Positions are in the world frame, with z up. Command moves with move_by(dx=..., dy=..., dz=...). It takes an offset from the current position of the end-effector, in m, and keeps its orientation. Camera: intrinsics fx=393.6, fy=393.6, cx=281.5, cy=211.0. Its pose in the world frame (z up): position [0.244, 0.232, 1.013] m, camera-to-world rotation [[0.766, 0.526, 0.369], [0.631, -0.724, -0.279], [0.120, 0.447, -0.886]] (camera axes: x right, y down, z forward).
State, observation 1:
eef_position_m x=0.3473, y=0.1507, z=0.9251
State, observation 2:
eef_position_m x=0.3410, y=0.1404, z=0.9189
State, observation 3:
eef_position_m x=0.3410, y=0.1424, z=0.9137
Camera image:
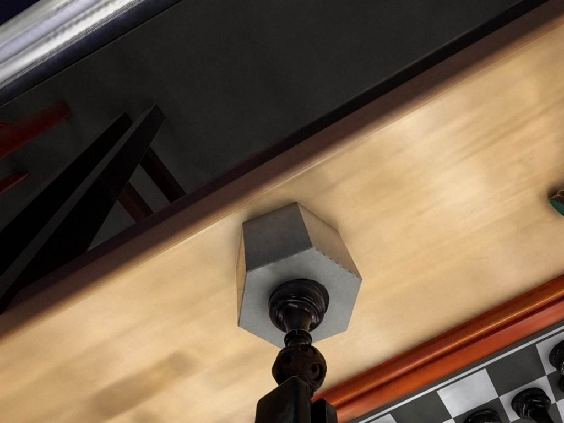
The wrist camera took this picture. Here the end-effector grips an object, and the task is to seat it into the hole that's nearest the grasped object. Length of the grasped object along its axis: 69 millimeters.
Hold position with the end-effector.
move_by(dx=0.0000, dy=0.0000, dz=0.0000)
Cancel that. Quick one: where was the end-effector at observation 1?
x=0.3473, y=0.1507, z=0.9251
